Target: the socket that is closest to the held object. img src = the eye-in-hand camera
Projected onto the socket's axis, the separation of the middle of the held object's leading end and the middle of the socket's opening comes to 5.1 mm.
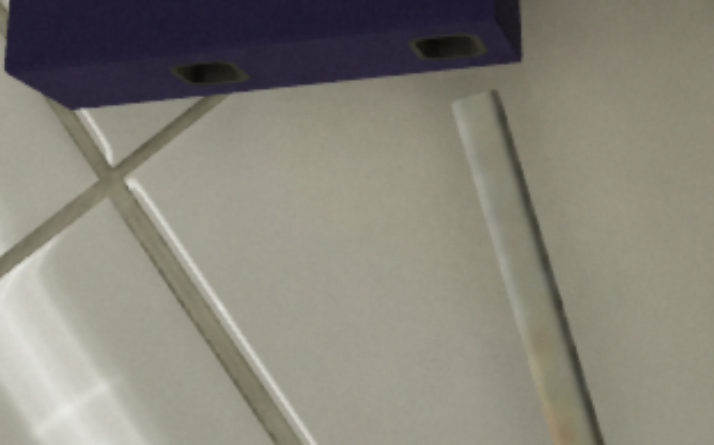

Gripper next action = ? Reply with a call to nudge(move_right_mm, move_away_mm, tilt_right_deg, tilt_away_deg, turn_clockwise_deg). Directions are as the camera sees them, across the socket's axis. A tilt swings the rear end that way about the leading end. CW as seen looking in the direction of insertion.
nudge(-2.6, -1.8, -14, -5, -3)
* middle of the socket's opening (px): (447, 47)
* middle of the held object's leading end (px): (475, 99)
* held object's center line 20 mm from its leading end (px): (533, 291)
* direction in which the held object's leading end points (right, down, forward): [-0.28, -0.93, 0.25]
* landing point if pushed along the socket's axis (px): (474, 52)
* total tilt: 15°
